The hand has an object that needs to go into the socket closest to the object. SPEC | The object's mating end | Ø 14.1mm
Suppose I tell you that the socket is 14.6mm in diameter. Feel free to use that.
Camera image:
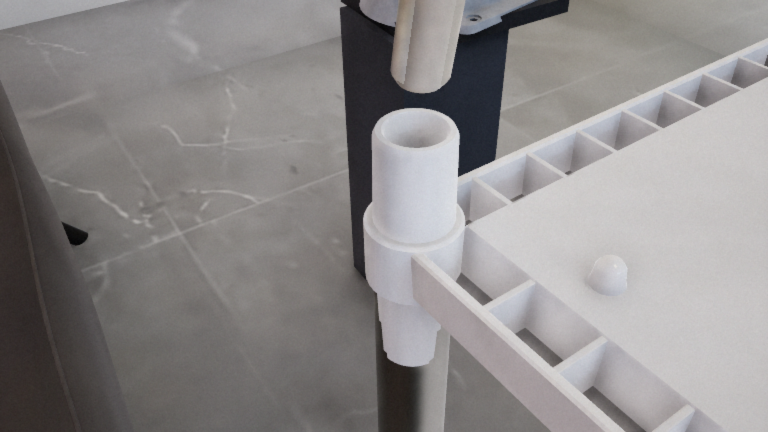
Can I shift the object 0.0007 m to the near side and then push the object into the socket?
Not yet. That move goes the wrong way. Tilt the object's top 6.2 degrees left, pivoting on its leading end. Shift the object 0.0007 m to the far side. Then slide it straight in.
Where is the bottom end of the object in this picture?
(417, 81)
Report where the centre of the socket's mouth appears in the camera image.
(415, 128)
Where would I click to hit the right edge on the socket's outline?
(449, 129)
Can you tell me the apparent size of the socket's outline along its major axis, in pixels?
67 px
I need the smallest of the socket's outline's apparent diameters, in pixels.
35 px
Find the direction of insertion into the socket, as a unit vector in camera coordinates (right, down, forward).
[0.01, 0.78, 0.63]
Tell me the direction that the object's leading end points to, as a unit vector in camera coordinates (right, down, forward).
[-0.09, 0.76, 0.65]
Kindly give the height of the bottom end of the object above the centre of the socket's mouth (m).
0.0124 m
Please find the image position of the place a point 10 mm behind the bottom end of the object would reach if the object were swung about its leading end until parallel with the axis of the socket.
(418, 38)
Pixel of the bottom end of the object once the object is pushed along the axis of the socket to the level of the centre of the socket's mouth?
(416, 130)
